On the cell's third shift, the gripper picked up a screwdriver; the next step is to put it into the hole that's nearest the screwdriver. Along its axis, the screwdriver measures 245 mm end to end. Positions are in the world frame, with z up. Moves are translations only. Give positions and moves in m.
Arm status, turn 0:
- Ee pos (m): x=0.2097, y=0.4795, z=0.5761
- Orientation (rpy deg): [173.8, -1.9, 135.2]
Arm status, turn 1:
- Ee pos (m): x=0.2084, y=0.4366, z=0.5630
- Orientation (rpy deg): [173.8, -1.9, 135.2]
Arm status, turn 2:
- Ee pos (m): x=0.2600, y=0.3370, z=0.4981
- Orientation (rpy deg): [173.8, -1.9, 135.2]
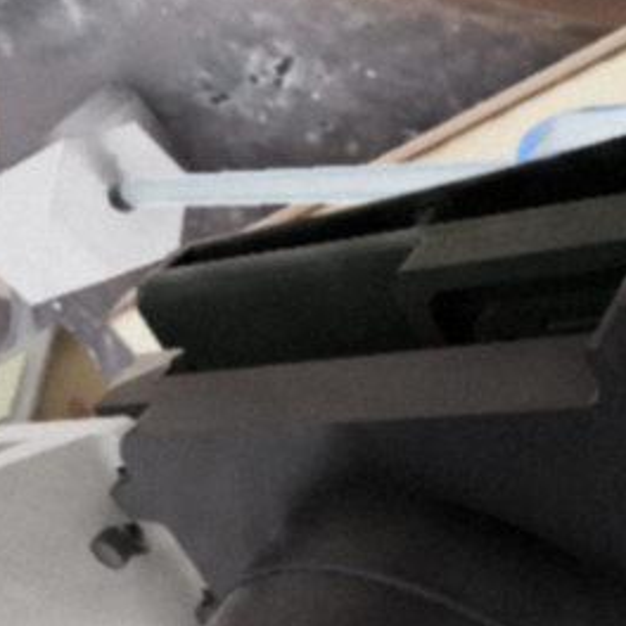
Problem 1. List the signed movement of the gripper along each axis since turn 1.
x=0.0516, y=-0.0996, z=-0.0649
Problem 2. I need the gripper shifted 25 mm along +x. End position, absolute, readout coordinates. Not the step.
x=0.2850, y=0.3370, z=0.4981
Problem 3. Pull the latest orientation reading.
[173.8, -1.9, 135.2]
